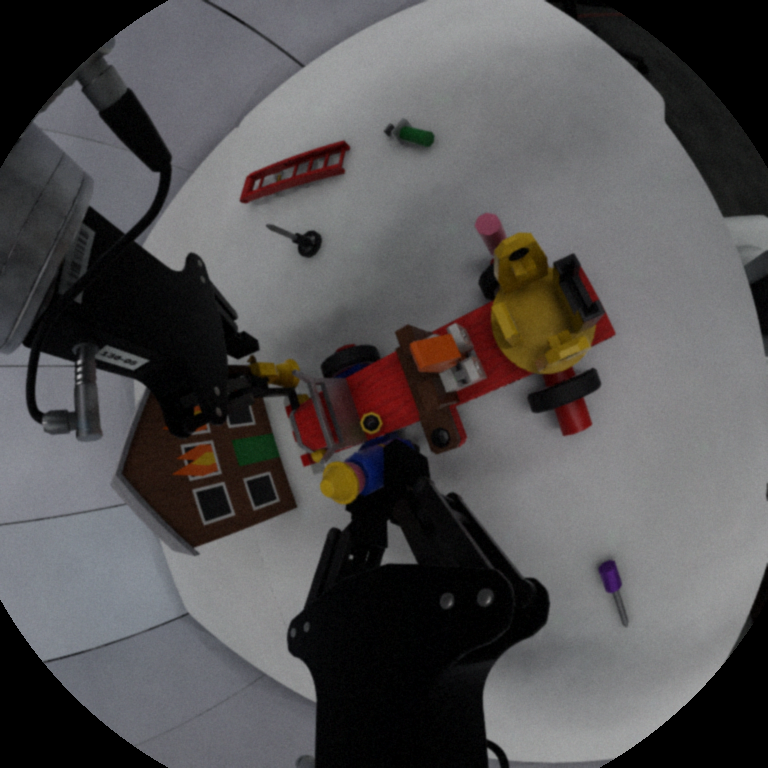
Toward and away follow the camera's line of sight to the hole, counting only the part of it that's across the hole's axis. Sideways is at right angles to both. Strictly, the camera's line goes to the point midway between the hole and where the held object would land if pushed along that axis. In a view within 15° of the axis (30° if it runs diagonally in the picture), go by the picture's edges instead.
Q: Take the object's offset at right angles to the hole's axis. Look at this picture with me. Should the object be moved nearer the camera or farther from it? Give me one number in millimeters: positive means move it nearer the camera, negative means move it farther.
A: +1.8 mm
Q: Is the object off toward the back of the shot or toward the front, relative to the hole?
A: Toward the back
